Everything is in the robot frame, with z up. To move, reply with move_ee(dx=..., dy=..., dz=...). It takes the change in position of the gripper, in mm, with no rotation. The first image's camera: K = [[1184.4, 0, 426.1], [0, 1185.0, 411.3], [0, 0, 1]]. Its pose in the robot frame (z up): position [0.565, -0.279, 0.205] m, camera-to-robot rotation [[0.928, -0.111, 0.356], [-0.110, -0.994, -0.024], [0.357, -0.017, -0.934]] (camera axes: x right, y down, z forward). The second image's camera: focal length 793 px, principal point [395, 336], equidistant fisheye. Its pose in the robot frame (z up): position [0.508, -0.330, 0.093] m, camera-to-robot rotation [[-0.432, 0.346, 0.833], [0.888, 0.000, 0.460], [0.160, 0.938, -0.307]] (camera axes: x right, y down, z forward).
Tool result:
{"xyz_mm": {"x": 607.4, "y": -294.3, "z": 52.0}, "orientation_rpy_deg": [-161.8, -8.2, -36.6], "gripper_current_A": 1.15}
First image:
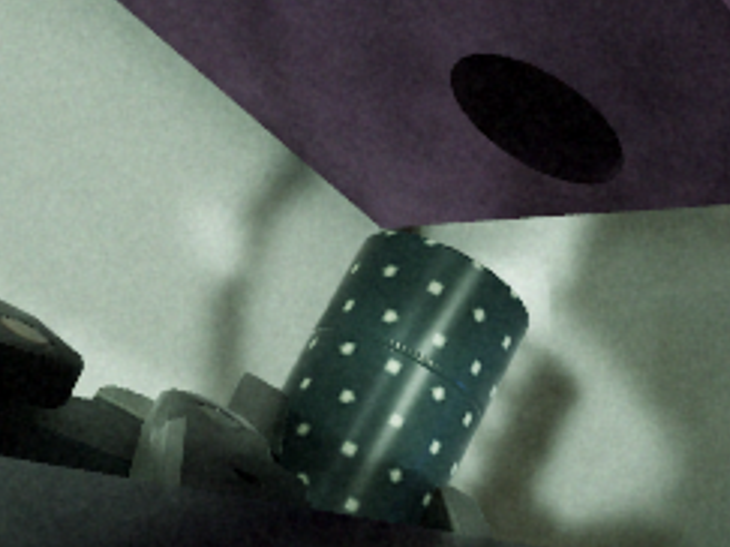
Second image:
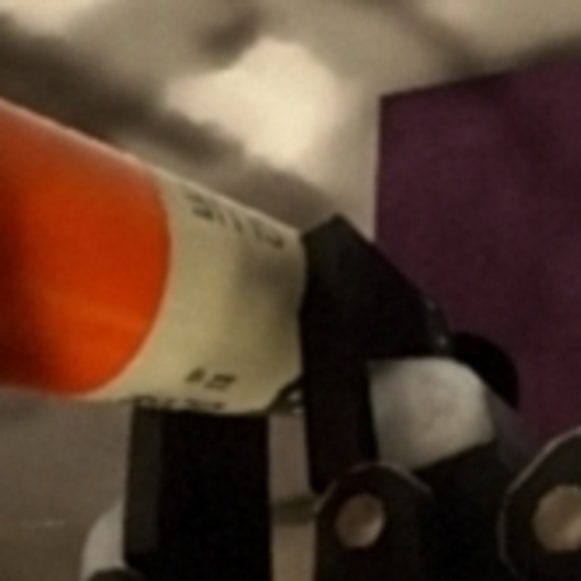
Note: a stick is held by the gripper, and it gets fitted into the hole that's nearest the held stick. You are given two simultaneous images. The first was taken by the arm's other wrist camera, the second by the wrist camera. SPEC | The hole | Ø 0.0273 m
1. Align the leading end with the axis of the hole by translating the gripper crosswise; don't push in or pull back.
move_ee(dx=-2.0, dy=1.6, dz=4.9)
